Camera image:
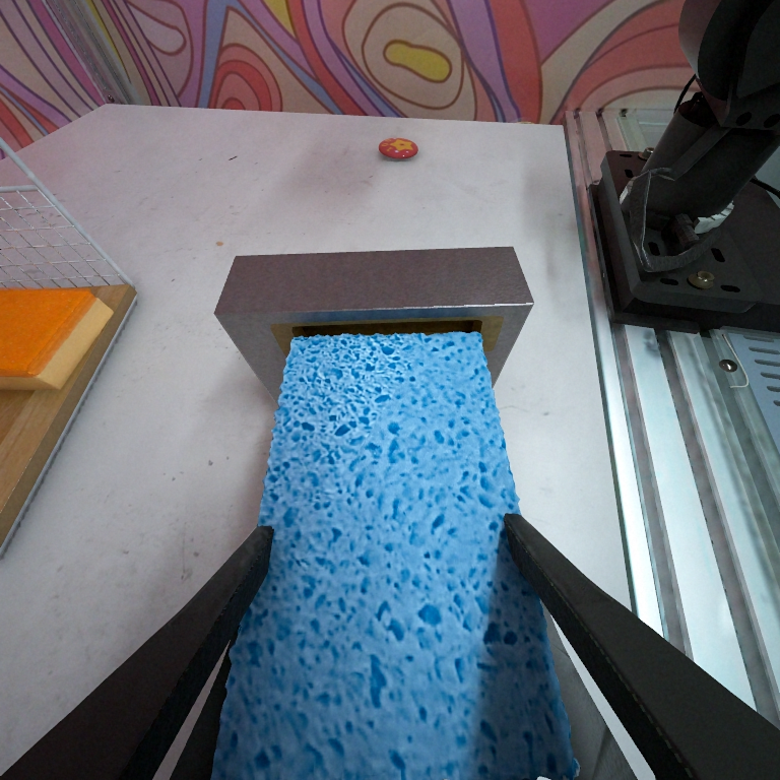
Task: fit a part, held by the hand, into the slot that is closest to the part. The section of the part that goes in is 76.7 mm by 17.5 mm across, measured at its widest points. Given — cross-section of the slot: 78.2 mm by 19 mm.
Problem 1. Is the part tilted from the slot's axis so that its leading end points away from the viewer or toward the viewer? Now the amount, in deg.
Toward, 1°
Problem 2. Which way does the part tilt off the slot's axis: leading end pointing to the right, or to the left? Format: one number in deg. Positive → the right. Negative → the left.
0
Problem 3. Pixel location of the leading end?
x=387, y=344
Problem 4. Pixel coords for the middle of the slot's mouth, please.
x=388, y=338
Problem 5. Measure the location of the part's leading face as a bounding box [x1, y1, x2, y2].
[294, 328, 478, 357]
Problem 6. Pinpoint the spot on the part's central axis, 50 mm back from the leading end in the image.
x=390, y=459
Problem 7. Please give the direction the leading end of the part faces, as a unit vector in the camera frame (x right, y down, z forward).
[-0.02, -0.86, 0.52]
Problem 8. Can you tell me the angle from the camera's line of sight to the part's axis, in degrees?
50°
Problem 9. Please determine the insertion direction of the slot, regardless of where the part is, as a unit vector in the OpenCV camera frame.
[-0.02, -0.85, 0.53]
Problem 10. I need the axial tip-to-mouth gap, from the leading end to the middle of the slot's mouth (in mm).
3.0 mm
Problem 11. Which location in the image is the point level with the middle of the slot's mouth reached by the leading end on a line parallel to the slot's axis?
x=387, y=338
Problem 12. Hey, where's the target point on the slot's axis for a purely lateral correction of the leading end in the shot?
x=388, y=343
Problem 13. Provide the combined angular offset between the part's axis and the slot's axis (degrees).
1°
